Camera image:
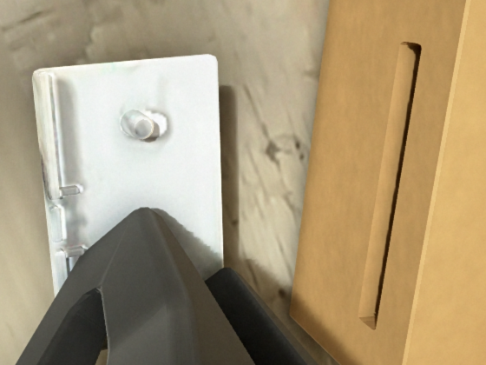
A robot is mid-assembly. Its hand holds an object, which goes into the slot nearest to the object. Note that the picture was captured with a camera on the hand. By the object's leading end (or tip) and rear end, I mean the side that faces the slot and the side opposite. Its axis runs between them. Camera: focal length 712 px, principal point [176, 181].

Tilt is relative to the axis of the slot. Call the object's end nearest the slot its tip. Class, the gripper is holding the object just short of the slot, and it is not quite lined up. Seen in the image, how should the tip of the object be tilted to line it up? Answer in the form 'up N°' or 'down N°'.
down 8°

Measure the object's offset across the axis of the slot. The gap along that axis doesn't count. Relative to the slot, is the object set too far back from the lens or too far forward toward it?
Too far back from the lens, 4.2 mm.

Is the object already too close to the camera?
No

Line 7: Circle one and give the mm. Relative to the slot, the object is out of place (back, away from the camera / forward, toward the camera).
Back, away from the camera, 4.2 mm
